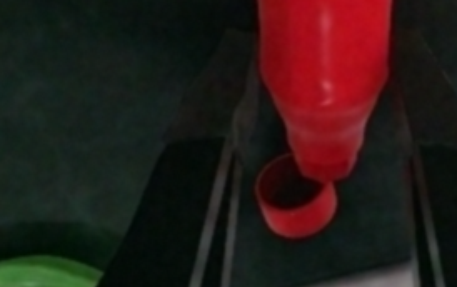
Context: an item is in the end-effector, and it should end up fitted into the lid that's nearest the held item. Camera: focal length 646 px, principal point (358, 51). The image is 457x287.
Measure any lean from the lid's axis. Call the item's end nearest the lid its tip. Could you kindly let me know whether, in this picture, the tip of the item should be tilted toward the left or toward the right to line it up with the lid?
The tip should be tilted toward the right.
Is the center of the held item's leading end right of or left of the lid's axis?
right
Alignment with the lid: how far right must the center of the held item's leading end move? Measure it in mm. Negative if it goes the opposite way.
-10.0
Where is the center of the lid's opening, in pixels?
(292, 181)
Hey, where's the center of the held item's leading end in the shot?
(325, 159)
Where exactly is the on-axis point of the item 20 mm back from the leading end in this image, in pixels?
(325, 104)
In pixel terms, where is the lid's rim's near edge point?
(299, 206)
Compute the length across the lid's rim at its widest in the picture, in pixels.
65
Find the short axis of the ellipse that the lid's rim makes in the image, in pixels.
50
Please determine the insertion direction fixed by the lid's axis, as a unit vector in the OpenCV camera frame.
[0.14, 0.75, 0.65]
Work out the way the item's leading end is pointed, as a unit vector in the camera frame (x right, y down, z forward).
[-0.03, 0.76, 0.65]
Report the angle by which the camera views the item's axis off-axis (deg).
40
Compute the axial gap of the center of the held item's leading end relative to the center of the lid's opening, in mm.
7.2
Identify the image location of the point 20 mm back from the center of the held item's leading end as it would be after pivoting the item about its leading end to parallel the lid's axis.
(311, 105)
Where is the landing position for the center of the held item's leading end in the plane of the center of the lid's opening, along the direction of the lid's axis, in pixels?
(330, 176)
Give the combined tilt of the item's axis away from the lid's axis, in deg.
10
